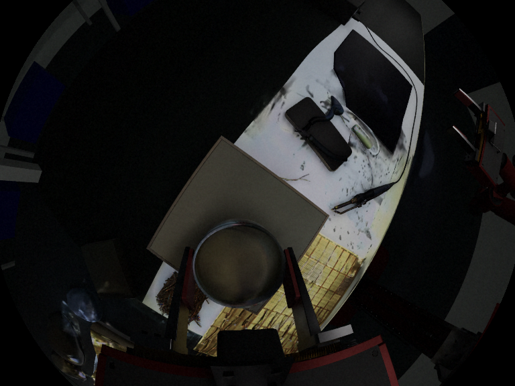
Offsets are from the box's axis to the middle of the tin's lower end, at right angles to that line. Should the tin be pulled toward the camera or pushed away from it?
pulled
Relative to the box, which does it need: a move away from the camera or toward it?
toward
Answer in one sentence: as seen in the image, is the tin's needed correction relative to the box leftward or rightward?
Its needed correction is rightward.
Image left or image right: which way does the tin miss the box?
Image left
